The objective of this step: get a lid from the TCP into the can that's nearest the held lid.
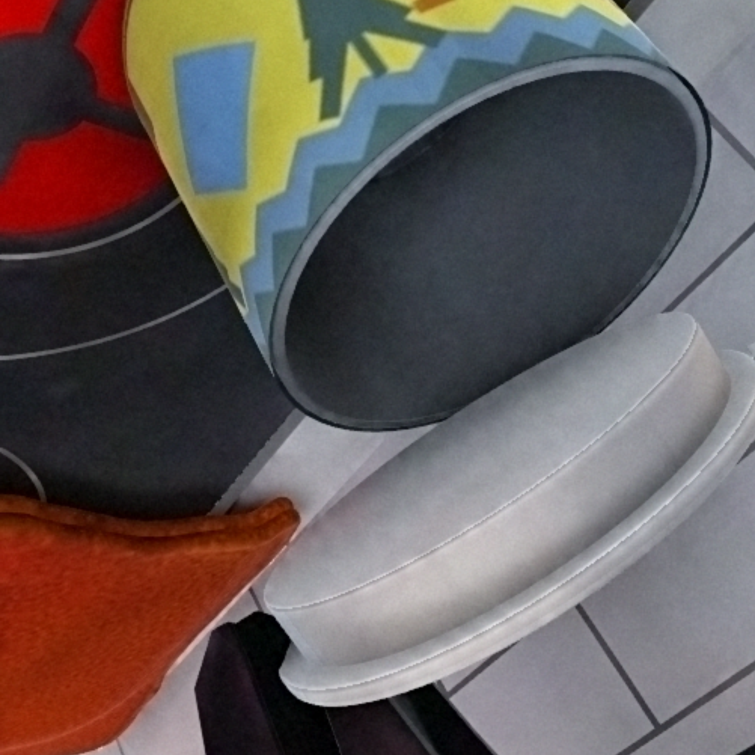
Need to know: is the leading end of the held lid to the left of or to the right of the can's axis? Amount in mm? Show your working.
Leading end at (472, 447), can at (502, 275)
Gap along the axis ≈ 19.4 mm
Pushed straight in, it lands at (398, 326)
Its miss has a component of 115.3 px to the left
Scale that way ≈ 7.91 px/mm
Offset = 115.3 / 7.91 = 14.6 mm
=> Left, 14.6 mm
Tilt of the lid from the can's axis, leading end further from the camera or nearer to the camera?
Nearer
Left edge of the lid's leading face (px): (266, 579)
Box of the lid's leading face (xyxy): [262, 310, 696, 608]
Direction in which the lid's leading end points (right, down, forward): [-0.54, -0.82, -0.19]
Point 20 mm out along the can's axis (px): (585, 393)
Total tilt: 35°
